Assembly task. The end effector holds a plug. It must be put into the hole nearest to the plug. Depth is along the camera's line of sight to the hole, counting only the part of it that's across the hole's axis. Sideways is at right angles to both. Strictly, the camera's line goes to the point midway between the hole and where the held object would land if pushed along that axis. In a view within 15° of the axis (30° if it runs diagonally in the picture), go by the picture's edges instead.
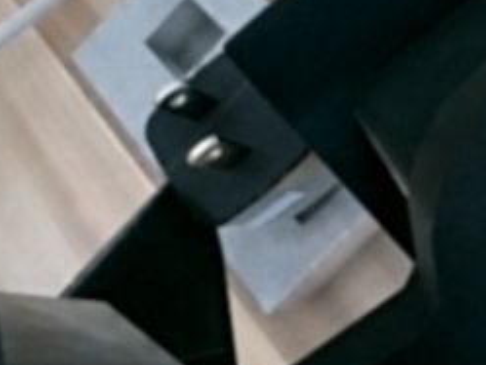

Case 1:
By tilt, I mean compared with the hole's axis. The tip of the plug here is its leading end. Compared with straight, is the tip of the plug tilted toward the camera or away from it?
The tip is tilted 3° away from the camera.
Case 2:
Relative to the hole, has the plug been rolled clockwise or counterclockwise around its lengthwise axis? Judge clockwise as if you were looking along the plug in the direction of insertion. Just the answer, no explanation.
Clockwise
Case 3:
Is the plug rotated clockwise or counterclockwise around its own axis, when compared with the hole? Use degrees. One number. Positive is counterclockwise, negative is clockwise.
-8
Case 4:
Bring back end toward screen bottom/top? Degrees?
Toward screen top, 2°
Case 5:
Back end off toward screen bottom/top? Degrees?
Toward screen bottom, 2°
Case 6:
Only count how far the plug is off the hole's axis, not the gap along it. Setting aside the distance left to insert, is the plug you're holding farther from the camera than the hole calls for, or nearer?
Nearer
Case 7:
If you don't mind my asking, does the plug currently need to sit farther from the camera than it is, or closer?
farther
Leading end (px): (284, 153)
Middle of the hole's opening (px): (294, 156)
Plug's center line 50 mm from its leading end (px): (193, 124)
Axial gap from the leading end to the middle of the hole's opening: 13 mm
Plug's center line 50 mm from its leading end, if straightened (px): (187, 111)
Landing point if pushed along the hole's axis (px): (300, 160)
